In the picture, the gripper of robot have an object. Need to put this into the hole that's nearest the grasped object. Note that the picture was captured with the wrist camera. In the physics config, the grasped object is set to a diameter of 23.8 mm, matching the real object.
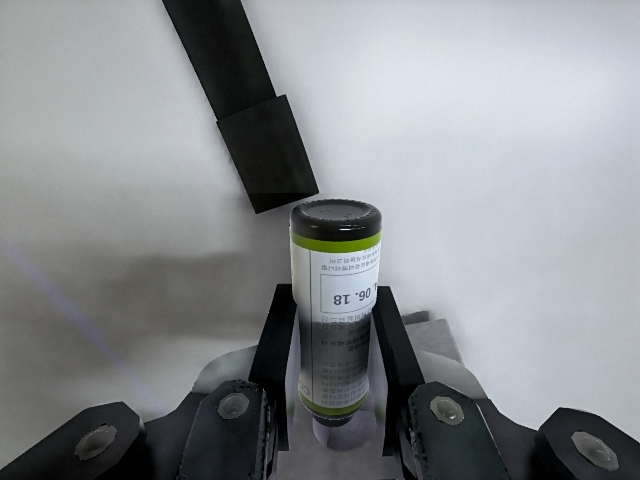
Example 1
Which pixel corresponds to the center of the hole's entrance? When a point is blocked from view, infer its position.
(345, 413)
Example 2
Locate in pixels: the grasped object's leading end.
(332, 404)
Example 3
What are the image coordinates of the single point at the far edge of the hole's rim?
(334, 388)
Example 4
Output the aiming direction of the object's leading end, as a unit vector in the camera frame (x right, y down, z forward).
[0.00, 0.93, 0.38]
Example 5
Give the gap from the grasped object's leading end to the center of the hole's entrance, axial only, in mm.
5
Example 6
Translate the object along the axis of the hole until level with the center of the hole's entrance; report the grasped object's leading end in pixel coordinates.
(337, 415)
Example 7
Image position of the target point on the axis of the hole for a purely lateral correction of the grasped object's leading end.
(341, 403)
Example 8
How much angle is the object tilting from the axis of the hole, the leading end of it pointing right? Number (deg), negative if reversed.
-18
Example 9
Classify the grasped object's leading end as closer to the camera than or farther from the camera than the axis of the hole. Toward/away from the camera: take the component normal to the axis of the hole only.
Farther
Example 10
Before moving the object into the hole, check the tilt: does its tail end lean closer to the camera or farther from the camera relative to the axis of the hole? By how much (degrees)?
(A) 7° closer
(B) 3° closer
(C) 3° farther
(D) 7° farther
A
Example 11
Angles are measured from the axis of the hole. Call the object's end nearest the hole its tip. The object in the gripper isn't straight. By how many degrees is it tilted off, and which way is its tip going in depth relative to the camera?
7°, tip away from the camera
